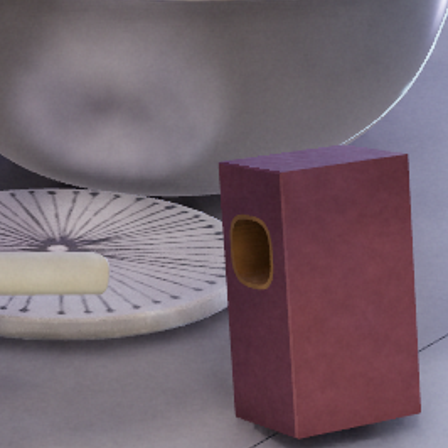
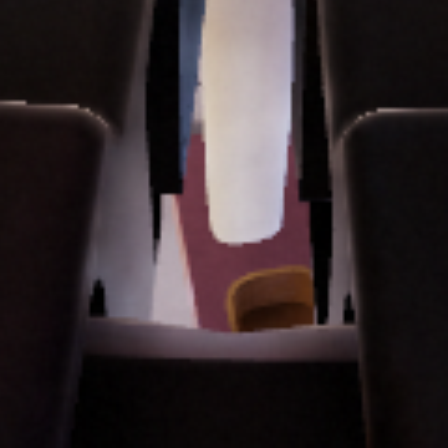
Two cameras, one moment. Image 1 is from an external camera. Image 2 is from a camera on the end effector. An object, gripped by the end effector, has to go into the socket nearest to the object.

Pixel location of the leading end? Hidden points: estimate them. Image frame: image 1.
(100, 273)

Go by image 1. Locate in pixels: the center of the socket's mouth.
(251, 251)

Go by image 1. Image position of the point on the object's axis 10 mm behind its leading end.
(59, 274)

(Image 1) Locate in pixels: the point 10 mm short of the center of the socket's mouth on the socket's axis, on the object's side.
(213, 258)

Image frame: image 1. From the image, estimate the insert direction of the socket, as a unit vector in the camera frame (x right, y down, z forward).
[0.86, -0.16, 0.48]

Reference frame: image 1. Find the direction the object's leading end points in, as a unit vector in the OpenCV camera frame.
[0.86, -0.04, 0.52]

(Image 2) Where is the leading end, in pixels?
(245, 219)

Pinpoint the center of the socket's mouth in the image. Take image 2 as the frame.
(279, 308)

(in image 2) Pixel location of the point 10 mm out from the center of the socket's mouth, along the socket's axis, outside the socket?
(280, 285)

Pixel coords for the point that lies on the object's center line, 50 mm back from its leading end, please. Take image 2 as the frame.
(244, 80)

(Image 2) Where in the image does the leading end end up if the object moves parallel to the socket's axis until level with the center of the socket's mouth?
(247, 323)

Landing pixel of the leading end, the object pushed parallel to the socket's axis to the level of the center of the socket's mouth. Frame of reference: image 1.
(264, 246)

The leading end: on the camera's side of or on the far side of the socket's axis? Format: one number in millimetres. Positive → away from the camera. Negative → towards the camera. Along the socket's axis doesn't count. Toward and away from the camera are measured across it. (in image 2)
-3.1

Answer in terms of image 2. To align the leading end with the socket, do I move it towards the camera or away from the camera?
away

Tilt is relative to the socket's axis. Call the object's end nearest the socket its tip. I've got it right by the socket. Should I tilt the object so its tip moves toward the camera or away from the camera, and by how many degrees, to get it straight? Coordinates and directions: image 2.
Tip toward the camera, 7°

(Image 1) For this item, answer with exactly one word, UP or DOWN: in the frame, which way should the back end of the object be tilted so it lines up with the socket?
DOWN

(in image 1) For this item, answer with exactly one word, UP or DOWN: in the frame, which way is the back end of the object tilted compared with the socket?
UP
